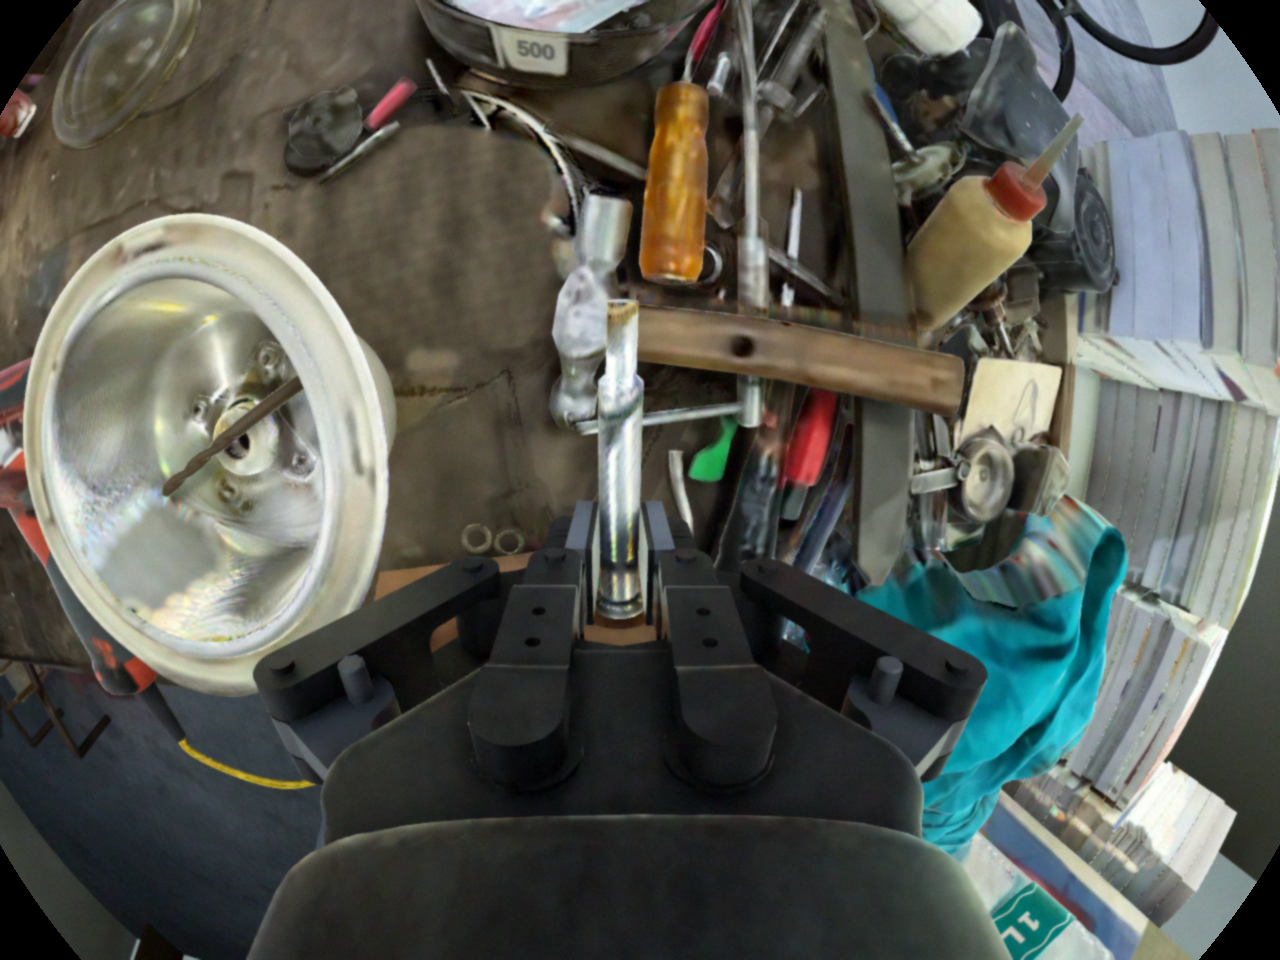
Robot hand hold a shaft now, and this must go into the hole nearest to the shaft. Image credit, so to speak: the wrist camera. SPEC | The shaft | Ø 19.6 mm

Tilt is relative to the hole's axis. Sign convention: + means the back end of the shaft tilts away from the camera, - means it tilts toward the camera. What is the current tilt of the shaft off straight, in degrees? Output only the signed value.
-13
